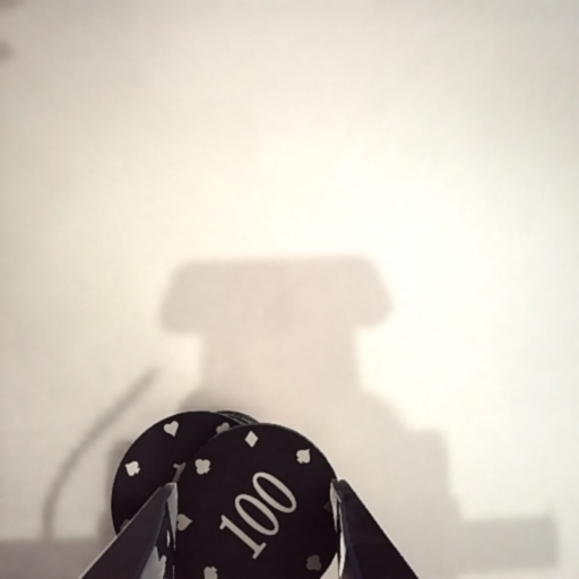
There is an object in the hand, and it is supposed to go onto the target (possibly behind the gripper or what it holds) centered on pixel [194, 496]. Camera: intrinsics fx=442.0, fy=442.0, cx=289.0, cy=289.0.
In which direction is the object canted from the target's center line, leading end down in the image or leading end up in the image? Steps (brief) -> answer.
Leading end at (258, 509)
10 mm back along its center line: (255, 527)
If it were straight, that would be at (256, 522)
The difference has a component of 5.0 px down in the image
At about 5.29 px/mm, that's 5.0 / 5.29 = 0.9 mm
Its back end leans asin(0.9 / 10) = 5° that way, so its leading end points up in the image
Answer: Up
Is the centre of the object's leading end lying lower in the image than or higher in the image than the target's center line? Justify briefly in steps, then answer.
Leading end at (258, 509), target at (194, 496)
Gap along the axis ≈ 2.0 mm
Pushed straight on, it lands at (258, 506)
Its miss has a component of 10.2 px down in the image
Scale that way ≈ 4.64 px/mm
Offset = 10.2 / 4.64 = 2.2 mm
Answer: Lower
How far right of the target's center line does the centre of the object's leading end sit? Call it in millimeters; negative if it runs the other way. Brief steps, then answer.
Leading end at (258, 509), target at (194, 496)
Gap along the axis ≈ 2.0 mm
Pushed straight on, it lands at (258, 506)
Its miss has a component of 64.6 px right
Scale that way ≈ 4.31 px/mm
Offset = 64.6 / 4.31 = 15.0 mm
Answer: 15.0
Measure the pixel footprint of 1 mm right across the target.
4.3
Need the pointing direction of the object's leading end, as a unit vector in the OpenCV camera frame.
[-0.01, 0.11, 0.99]
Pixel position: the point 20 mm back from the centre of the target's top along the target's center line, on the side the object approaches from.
(174, 523)
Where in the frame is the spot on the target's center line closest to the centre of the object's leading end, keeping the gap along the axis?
(192, 499)
